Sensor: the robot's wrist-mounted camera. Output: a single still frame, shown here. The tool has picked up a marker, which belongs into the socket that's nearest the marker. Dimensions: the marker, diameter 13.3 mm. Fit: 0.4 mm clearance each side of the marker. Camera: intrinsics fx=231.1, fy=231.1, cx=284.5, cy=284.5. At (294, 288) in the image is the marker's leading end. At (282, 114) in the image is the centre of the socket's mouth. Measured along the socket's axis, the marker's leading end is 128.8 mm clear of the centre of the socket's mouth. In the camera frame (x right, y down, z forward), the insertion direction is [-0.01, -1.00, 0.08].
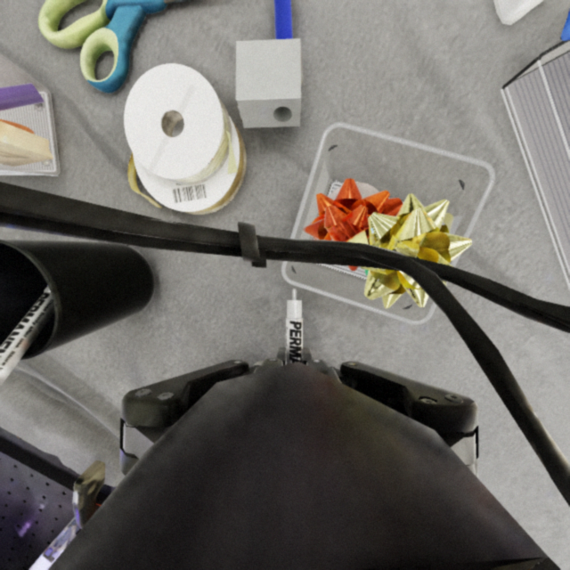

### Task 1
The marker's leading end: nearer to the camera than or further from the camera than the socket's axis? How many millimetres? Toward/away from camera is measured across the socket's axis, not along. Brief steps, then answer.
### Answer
Leading end at (294, 288), socket at (282, 114)
Gap along the axis ≈ 128.8 mm
Pushed straight in, it lands at (292, 126)
Its miss has a component of 12.5 px further from the camera
Scale that way ≈ 1.02 px/mm
Offset = 12.5 / 1.02 = 12.3 mm
Answer: Further, 12.3 mm
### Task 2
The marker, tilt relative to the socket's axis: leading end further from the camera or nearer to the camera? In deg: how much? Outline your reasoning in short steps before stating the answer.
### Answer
If it were straight, the marker would be seen about 86° from end-on
It's seen about 86° from end-on
Its rear end leans 86 - 86 = 0°
Answer: 0°
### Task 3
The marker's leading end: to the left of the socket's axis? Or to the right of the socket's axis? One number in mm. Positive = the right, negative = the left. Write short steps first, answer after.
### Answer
Leading end at (294, 288), socket at (282, 114)
Gap along the axis ≈ 128.8 mm
Pushed straight in, it lands at (292, 126)
Its miss has a component of 9.9 px to the right
Scale that way ≈ 1.3 px/mm
Offset = 9.9 / 1.3 = 7.6 mm
Answer: 7.6
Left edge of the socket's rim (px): (273, 114)
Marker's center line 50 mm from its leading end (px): (293, 356)
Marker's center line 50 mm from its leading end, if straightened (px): (295, 356)
